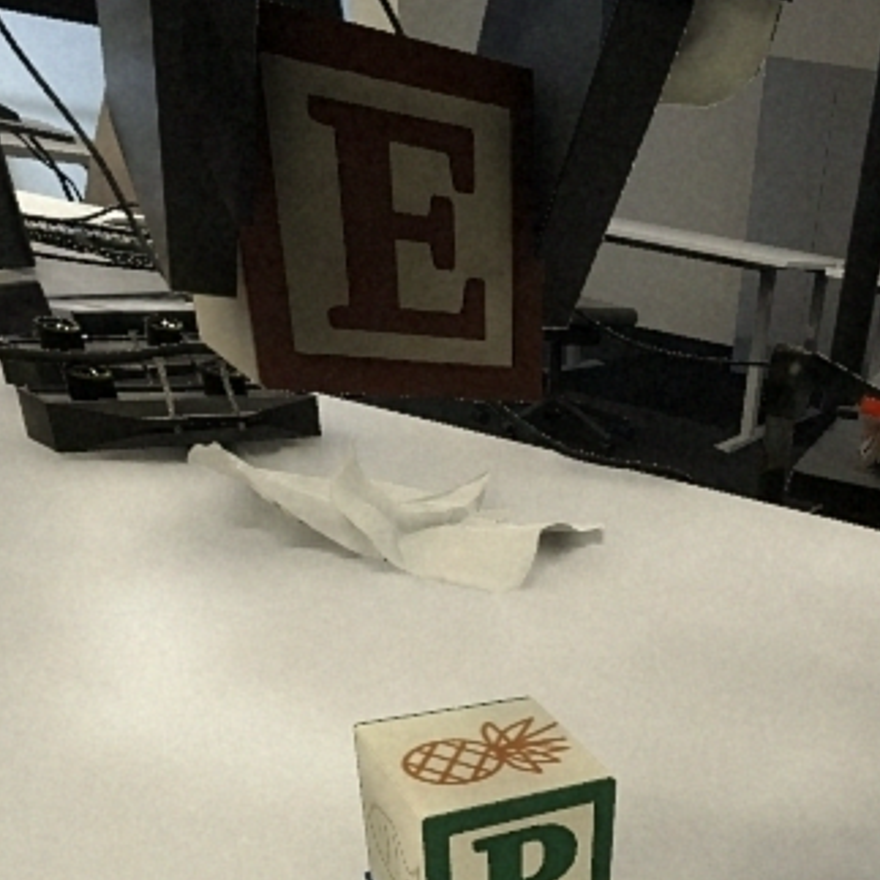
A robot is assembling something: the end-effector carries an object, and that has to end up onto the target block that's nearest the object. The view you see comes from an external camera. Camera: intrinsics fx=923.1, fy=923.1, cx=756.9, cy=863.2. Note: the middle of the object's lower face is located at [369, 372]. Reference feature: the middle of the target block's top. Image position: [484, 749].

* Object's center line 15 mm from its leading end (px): [356, 216]
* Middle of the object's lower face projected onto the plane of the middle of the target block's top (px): [402, 751]
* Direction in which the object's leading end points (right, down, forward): [-0.14, 0.82, 0.55]
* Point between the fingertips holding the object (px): [359, 241]
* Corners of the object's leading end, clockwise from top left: [198, 341], [446, 358], [543, 404], [261, 391]
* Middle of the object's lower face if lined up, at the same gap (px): [473, 383]
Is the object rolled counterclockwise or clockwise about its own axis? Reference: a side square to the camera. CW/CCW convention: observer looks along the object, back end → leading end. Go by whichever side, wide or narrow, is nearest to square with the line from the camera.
Counterclockwise
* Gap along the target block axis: 50.1 mm
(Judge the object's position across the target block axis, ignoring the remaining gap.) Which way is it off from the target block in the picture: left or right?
Left
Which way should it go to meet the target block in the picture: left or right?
Right
